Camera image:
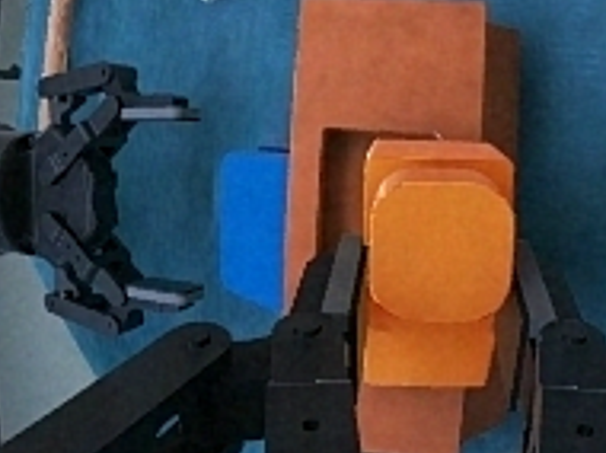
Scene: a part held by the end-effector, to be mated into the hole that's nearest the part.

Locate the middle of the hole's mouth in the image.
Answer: [375, 244]
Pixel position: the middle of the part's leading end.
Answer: [428, 254]
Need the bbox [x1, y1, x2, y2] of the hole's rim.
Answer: [311, 126, 441, 356]
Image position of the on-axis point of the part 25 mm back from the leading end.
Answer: [431, 282]
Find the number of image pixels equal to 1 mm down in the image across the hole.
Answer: 3.4
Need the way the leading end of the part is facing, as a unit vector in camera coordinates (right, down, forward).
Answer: [0.01, -0.08, 1.00]
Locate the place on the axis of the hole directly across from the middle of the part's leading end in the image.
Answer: [373, 247]
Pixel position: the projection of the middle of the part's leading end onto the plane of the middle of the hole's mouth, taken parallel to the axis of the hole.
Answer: [427, 251]
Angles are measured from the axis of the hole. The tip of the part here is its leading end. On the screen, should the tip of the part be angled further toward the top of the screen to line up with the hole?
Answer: No
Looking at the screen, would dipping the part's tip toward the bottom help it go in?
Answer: Yes
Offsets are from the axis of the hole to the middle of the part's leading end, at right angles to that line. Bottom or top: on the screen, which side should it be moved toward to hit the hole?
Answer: top
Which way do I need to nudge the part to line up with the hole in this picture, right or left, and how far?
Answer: Left, 15.2 mm
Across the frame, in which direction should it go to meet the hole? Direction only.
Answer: left
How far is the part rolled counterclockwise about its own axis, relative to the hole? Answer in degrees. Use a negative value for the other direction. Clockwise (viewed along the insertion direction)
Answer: 1.1
